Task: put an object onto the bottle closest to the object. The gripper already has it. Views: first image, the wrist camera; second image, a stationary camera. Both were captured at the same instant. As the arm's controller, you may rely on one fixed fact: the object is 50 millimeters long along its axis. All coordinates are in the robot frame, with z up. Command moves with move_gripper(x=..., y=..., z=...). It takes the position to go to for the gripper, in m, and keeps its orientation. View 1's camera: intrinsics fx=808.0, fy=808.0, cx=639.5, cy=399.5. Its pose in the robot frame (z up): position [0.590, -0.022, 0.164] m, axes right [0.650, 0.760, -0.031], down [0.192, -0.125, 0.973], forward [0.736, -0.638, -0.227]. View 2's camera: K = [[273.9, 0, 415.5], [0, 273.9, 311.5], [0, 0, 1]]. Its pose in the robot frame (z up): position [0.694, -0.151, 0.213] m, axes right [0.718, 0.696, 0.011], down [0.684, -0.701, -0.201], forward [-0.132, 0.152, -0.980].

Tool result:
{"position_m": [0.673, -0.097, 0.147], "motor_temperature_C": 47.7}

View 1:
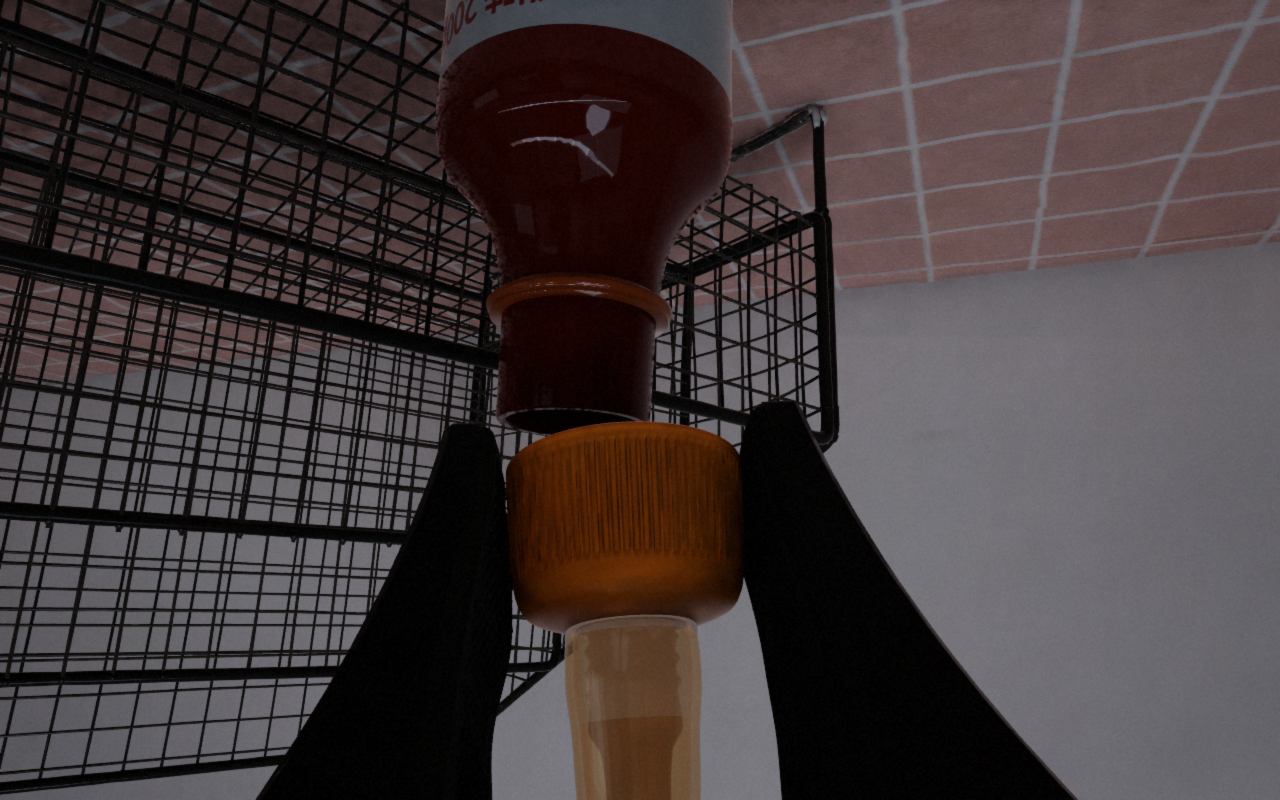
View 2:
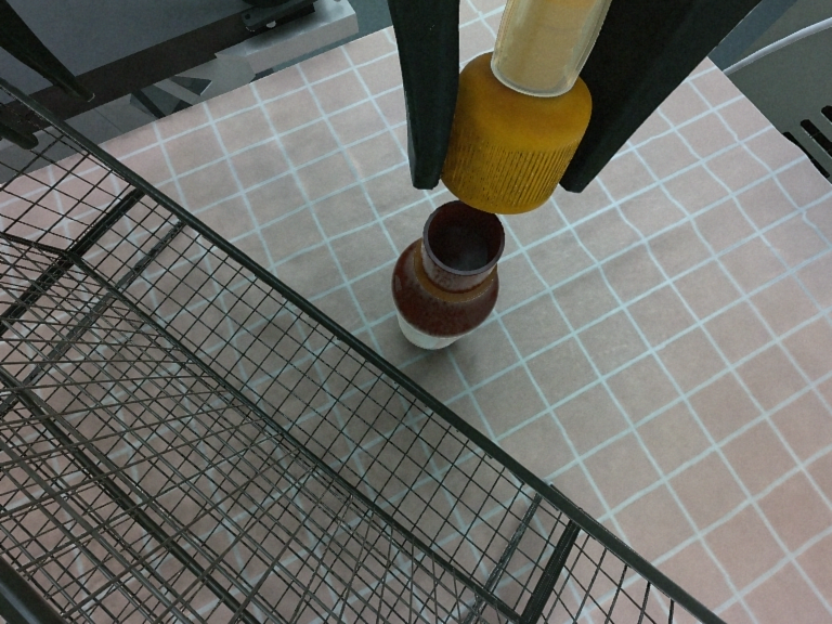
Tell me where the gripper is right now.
[0.673, -0.097, 0.147]
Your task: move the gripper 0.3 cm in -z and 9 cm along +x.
move_gripper(x=0.763, y=-0.097, z=0.144)
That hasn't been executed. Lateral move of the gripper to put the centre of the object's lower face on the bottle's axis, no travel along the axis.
move_gripper(x=0.678, y=-0.113, z=0.147)
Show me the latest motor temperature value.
47.7 C
